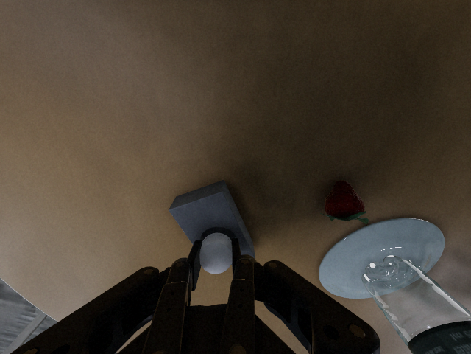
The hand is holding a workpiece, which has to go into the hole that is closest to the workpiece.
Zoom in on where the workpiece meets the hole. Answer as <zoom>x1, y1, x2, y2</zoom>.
<zoom>180, 190, 280, 290</zoom>
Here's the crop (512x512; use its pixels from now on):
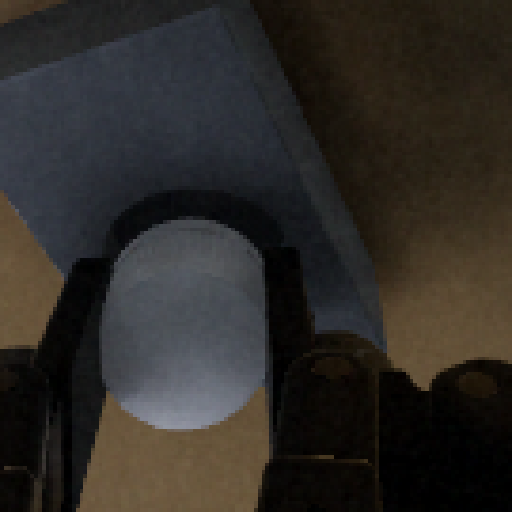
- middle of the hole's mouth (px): [196, 259]
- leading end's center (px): [189, 296]
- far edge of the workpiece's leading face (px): [182, 373]
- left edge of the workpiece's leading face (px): [107, 290]
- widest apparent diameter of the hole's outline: 188 px
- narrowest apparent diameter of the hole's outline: 135 px
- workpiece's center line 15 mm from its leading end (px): [184, 344]
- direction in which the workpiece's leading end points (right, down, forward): [-0.05, -0.11, 0.99]
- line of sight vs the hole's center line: 48°
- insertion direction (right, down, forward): [-0.02, -0.44, 0.90]
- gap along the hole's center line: 5.7 mm
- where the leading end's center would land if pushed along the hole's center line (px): [192, 272]
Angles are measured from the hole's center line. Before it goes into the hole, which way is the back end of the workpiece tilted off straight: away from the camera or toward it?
The back end is tilted 20° toward the camera.
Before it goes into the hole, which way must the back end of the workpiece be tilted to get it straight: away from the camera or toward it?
The back end must be tilted 20° away from the camera.
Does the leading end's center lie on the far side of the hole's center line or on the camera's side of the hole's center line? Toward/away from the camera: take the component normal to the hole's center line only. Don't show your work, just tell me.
far side
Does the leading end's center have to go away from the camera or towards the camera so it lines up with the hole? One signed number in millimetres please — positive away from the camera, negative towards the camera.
-3.5
